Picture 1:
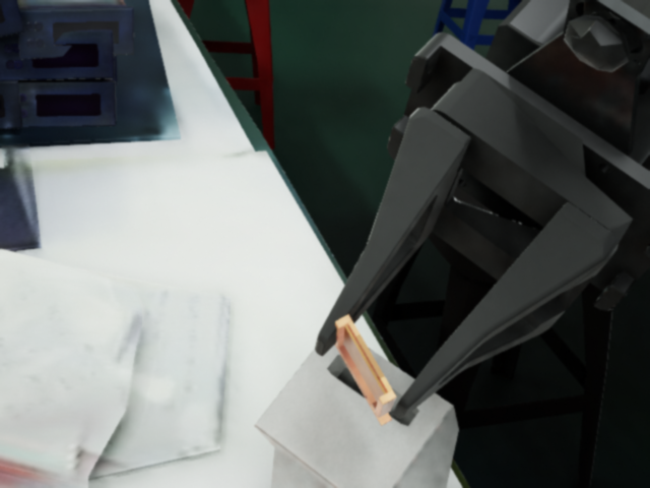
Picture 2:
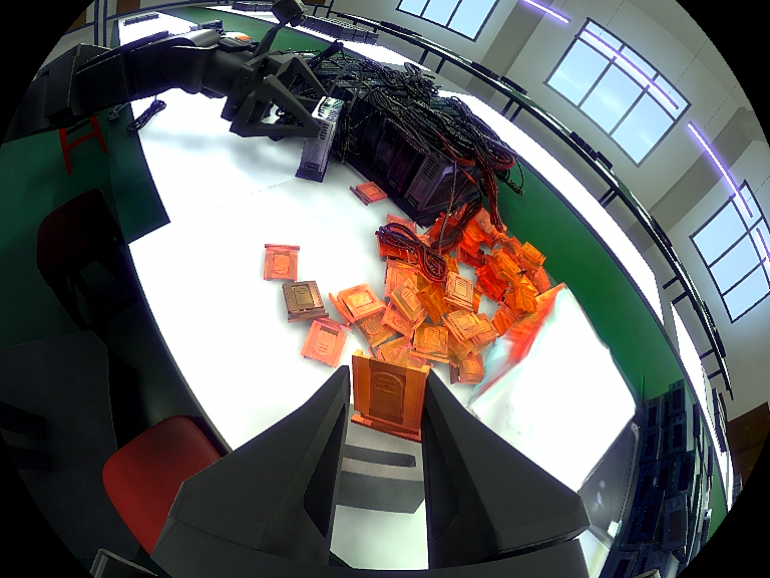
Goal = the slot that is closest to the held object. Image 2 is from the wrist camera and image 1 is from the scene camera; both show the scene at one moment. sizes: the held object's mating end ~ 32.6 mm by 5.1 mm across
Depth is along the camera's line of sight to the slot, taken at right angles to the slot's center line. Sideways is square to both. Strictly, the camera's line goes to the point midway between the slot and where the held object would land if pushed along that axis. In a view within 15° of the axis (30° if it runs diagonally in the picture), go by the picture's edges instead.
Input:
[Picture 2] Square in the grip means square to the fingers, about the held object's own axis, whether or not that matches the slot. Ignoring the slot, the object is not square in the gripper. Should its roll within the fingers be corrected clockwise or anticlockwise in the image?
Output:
Anticlockwise
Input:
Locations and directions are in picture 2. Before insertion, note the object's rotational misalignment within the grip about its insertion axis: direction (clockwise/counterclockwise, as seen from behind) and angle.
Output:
Clockwise, 22°
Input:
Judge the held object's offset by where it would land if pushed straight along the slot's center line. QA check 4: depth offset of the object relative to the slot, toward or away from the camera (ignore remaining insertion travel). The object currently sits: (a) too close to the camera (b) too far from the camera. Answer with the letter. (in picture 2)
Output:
b
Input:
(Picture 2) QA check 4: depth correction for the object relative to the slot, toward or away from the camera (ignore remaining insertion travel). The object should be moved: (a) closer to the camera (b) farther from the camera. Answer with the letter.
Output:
a
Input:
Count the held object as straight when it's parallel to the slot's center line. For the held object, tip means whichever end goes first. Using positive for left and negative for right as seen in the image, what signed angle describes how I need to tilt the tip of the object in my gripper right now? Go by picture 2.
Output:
12°
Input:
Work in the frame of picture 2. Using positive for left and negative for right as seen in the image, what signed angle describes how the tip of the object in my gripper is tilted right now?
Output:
-12°
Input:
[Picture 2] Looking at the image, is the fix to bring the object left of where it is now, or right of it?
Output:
The fix is to bring it right.
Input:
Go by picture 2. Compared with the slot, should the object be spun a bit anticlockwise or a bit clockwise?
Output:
anticlockwise
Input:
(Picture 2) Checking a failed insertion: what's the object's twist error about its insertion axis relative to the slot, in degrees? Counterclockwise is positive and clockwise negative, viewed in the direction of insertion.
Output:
-23°
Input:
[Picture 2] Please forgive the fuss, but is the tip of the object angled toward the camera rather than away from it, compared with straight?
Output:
No
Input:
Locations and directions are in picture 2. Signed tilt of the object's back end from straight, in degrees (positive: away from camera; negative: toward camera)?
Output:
-4°
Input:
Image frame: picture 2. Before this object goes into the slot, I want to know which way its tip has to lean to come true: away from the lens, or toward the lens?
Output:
Toward the lens
